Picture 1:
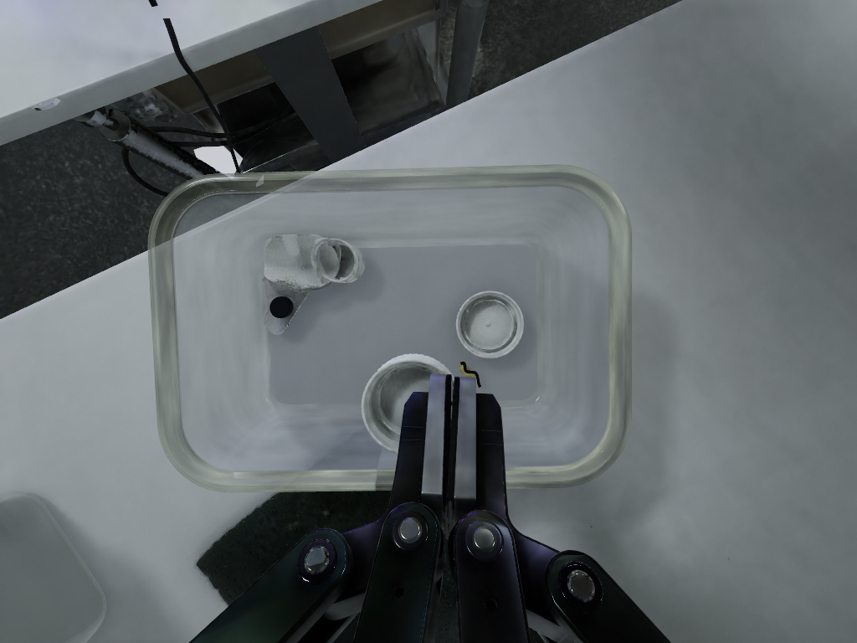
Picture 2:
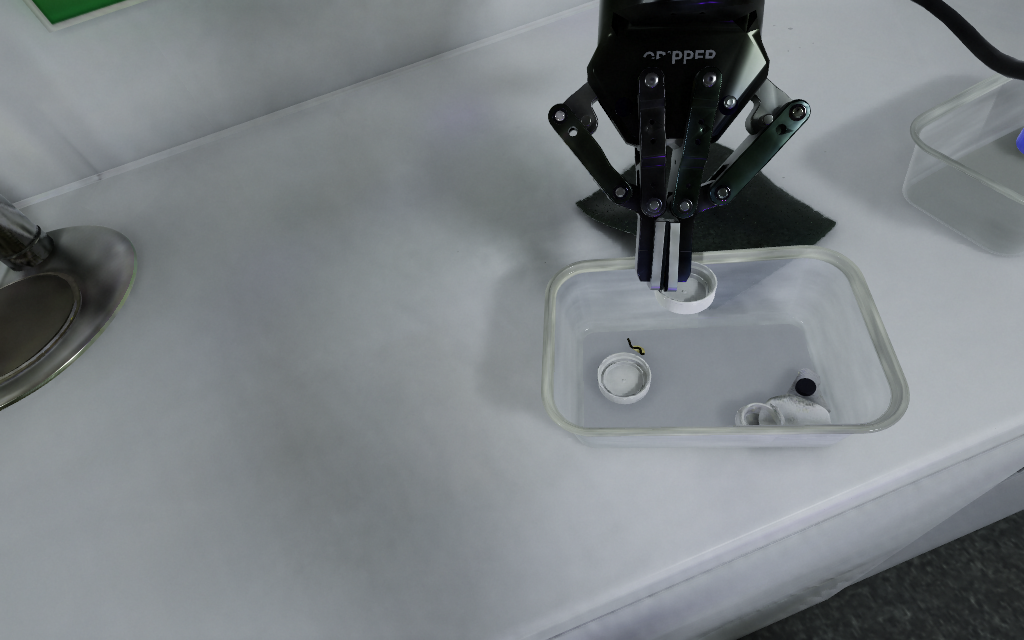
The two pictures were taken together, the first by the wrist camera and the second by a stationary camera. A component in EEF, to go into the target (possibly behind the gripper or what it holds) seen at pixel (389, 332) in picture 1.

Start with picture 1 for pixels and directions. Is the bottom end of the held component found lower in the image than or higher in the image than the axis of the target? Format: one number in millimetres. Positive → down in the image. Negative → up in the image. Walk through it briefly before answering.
Leading end at [413, 398], target at [389, 332]
Gap along the axis ≈ 6.5 mm
Pushed straight in, it lands at [414, 393]
Its miss has a component of 60.9 px down in the image
Scale that way ≈ 2.75 px/mm
Offset = 60.9 / 2.75 = 22.1 mm
Answer: 22.1
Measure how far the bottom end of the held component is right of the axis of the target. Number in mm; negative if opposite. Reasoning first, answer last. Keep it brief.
Leading end at [413, 398], target at [389, 332]
Gap along the axis ≈ 6.5 mm
Pushed straight in, it lands at [414, 393]
Its miss has a component of 24.9 px right
Scale that way ≈ 2.76 px/mm
Offset = 24.9 / 2.76 = 9.0 mm
Answer: 9.0
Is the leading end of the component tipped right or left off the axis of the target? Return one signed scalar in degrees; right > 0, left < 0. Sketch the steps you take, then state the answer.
Leading end at [413, 398]
10 mm back along its center line: [411, 408]
If it were straight, that would be at [411, 406]
The difference has a component of 0.5 px left
At about 3.16 px/mm, that's 0.5 / 3.16 = 0.2 mm
Its tail end leans asin(0.2 / 10) = 1° that way, so its leading end points right
Answer: 1
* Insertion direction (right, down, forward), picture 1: [0.02, -0.04, 1.00]
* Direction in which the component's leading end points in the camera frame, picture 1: [0.03, -0.12, 0.99]
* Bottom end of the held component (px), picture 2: [684, 293]
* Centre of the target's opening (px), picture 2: [704, 332]
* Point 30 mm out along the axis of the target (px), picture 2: [711, 297]
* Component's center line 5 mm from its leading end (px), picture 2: [684, 286]
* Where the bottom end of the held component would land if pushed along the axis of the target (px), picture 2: [683, 300]
